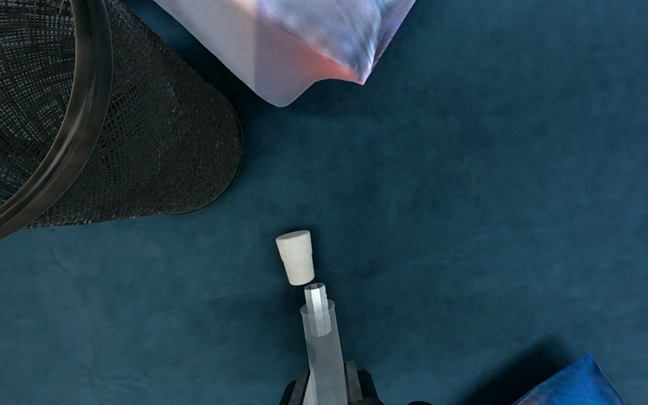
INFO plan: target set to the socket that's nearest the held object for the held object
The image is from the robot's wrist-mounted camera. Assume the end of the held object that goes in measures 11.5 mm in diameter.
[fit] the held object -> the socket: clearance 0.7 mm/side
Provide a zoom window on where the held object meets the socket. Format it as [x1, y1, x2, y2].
[250, 260, 360, 370]
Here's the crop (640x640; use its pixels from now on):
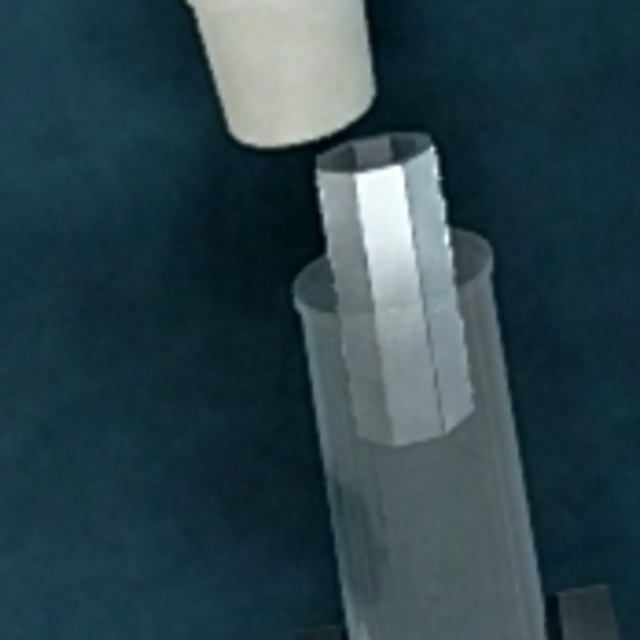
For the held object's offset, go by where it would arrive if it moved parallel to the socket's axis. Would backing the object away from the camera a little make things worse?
No
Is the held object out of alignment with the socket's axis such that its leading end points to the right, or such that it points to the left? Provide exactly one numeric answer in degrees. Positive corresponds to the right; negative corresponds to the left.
+3
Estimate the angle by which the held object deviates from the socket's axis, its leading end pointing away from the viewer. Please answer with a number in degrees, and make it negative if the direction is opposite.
+8
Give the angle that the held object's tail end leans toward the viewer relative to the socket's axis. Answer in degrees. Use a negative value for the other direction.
+8
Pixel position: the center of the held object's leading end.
(374, 152)
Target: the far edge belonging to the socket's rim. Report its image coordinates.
(300, 90)
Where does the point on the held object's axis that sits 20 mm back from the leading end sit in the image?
(406, 362)
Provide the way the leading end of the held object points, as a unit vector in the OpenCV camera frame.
[-0.16, -0.98, 0.10]
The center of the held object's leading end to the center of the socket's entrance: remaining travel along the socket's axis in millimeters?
5 mm
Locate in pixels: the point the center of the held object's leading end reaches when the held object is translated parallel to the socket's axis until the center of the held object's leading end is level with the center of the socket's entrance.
(364, 107)
